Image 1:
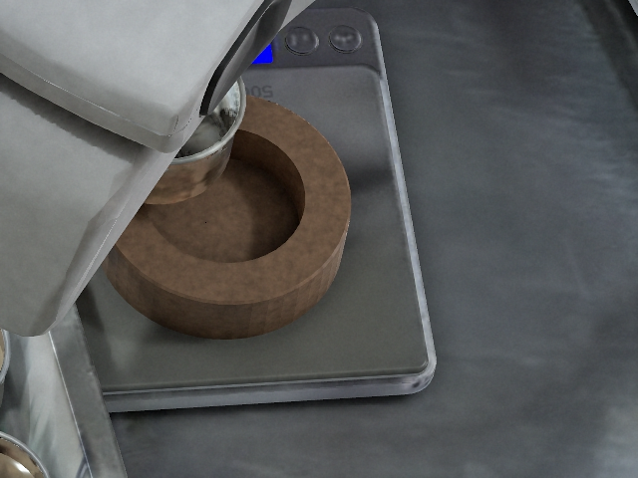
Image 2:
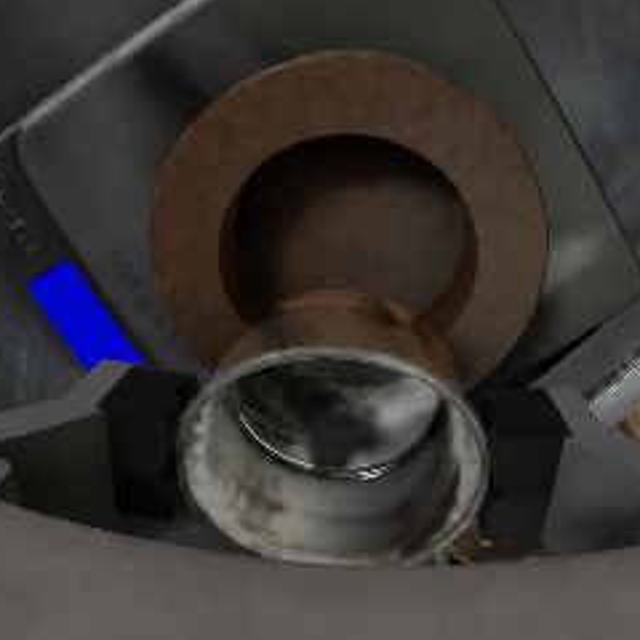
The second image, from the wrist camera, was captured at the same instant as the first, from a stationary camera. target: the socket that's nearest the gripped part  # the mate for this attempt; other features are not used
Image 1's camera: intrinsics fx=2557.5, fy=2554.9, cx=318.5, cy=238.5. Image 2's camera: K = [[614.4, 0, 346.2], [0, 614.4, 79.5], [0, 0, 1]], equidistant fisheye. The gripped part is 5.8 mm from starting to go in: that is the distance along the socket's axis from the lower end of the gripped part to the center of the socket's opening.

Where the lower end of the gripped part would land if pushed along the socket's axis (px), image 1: (155, 157)
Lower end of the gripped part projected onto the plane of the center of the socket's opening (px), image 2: (338, 372)
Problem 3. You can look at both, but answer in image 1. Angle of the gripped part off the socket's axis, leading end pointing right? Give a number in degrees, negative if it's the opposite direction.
-1
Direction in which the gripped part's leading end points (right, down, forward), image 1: [-0.12, 0.52, 0.84]
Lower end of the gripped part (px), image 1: (156, 144)
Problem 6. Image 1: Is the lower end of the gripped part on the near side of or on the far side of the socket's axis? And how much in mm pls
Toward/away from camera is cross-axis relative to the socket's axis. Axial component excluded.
Far side, 9.0 mm
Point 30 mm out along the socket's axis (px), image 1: (233, 128)
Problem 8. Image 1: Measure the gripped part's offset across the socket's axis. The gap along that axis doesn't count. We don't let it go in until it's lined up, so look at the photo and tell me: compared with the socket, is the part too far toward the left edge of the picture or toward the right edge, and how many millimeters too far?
Toward the left edge, 19.3 mm
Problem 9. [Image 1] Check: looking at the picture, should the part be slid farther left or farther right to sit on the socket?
Farther right
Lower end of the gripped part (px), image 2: (336, 390)
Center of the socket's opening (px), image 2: (347, 262)
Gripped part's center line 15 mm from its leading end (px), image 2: (333, 443)
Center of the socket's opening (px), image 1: (224, 193)
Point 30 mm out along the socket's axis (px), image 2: (339, 356)
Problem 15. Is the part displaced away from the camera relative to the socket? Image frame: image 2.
Yes
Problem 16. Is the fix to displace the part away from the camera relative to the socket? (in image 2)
No
